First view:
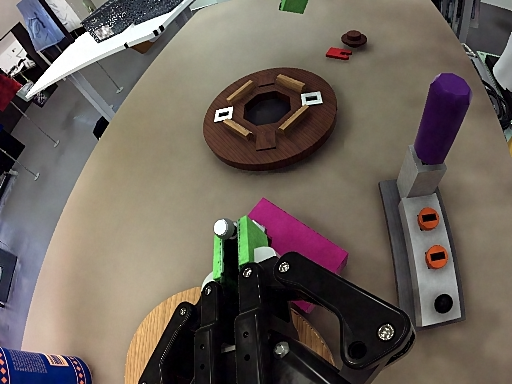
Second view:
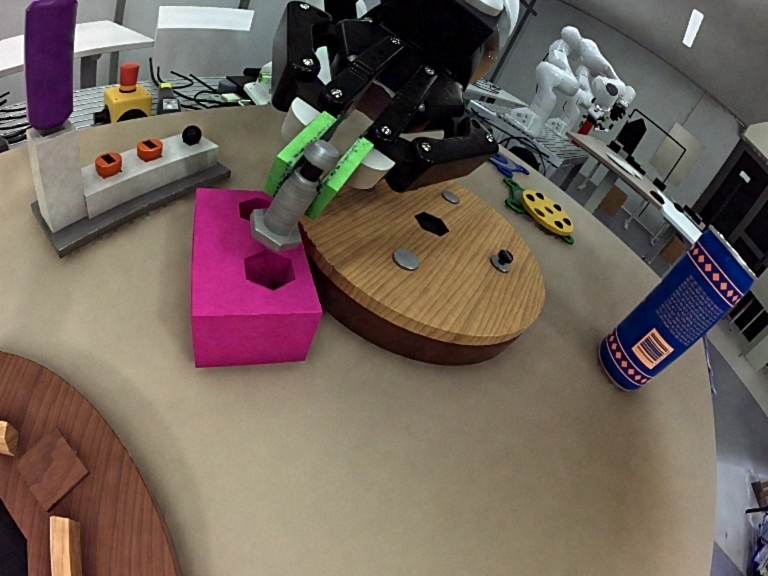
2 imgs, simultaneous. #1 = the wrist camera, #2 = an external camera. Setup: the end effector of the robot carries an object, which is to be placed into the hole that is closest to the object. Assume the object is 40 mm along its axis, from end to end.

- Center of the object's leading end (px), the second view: [272, 234]
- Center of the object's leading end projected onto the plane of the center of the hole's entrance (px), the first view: [261, 244]
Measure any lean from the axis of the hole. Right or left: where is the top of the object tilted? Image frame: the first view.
left
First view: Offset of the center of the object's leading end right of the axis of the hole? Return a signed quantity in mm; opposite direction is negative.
2
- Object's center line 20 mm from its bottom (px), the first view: [239, 232]
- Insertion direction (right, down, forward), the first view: [0.28, 0.47, 0.84]
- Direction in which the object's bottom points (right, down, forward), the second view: [-0.59, 0.63, 0.51]
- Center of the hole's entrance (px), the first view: [258, 243]
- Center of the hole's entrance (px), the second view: [269, 268]
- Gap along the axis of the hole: 16 mm
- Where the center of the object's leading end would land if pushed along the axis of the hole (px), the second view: [265, 265]
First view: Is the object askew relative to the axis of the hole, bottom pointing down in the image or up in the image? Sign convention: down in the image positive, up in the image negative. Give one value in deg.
-10.5
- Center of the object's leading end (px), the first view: [254, 236]
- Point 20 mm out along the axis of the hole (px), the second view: [277, 230]
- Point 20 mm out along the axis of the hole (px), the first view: [249, 234]
